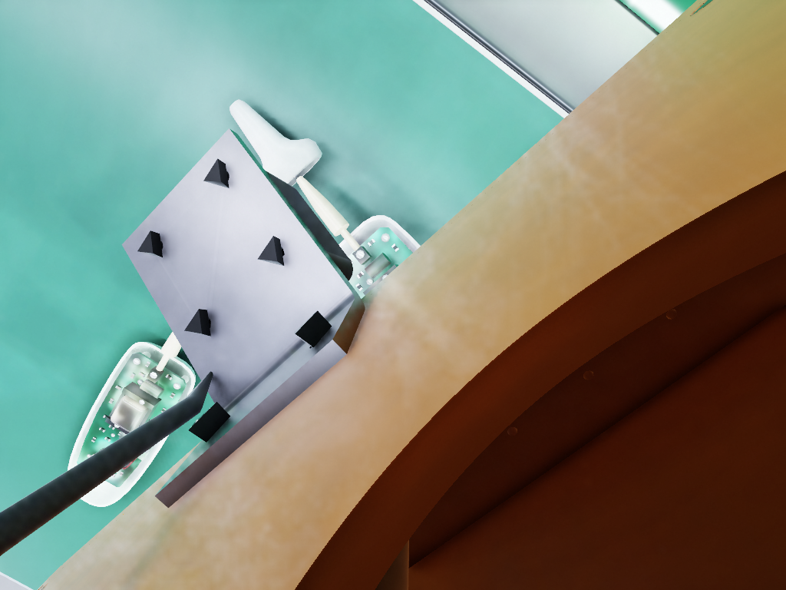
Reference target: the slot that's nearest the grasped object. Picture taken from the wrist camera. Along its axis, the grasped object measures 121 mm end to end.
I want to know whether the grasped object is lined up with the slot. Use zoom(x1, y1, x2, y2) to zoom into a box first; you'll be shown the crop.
zoom(230, 130, 370, 270)
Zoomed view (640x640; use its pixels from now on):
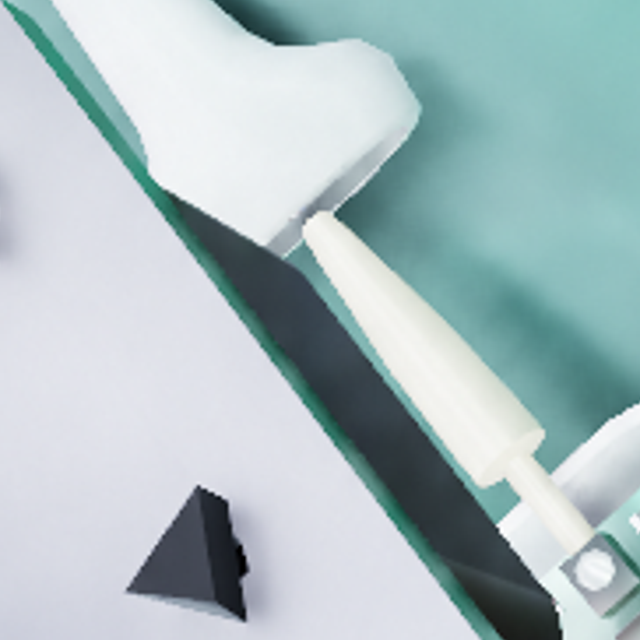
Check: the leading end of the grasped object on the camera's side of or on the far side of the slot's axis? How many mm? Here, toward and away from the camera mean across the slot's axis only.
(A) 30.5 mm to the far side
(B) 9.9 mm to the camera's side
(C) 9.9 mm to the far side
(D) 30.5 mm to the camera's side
B
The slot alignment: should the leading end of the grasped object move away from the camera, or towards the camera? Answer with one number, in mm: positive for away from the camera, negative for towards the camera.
9.9
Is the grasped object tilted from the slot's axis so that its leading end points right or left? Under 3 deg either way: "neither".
neither
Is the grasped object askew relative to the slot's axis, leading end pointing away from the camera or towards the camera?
away
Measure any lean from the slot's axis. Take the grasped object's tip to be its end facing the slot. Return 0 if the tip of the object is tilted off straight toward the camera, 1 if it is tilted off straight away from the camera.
1
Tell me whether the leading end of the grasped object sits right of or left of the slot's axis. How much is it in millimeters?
0.1 mm left
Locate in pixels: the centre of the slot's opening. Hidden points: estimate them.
(311, 216)
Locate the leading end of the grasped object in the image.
(315, 223)
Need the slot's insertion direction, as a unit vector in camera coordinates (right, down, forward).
[-0.65, -0.74, -0.16]
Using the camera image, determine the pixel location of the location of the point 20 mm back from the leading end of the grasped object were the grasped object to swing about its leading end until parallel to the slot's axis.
(486, 418)
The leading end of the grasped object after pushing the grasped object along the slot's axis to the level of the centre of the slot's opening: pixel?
(294, 199)
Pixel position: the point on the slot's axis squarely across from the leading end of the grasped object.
(330, 238)
